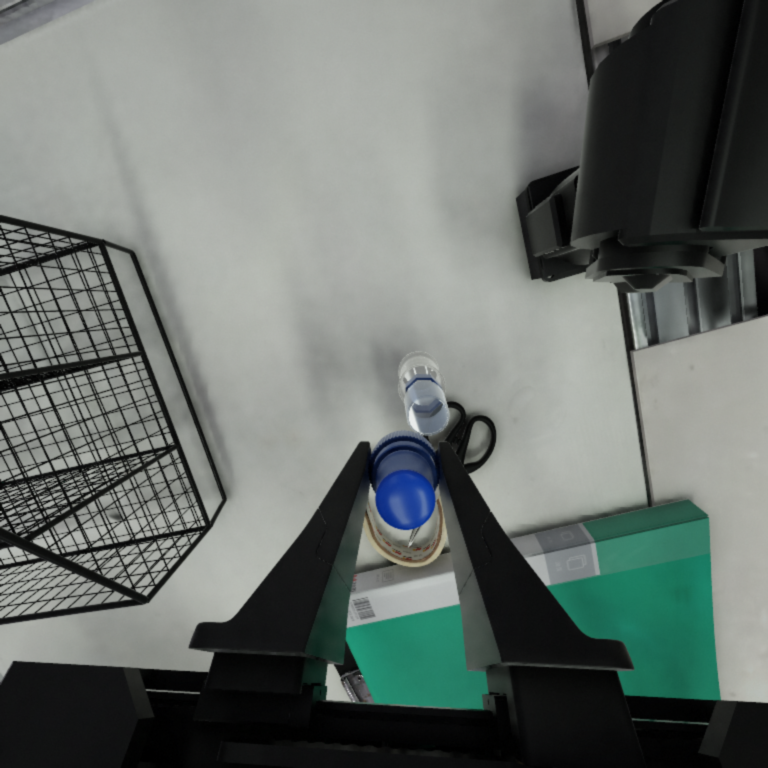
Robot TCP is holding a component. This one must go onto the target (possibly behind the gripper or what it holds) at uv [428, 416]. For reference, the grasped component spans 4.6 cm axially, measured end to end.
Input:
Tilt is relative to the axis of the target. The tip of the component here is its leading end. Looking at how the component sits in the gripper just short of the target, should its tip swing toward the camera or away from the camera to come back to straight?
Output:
Its tip should swing 12° toward the camera.
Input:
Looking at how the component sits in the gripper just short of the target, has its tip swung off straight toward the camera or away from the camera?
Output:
Its tip has swung 12° away from the camera.
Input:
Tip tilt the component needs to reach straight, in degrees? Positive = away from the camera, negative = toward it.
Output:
-12°
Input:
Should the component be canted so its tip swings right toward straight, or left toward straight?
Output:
Right
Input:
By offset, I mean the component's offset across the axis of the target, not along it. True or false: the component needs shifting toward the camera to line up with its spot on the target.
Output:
True
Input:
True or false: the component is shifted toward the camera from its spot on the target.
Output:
False
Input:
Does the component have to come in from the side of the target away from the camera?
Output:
Yes
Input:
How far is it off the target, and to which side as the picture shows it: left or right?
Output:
13 mm to the left
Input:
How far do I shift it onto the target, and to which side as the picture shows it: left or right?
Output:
13 mm to the right
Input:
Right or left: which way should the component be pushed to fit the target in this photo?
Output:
It should be pushed to the right.
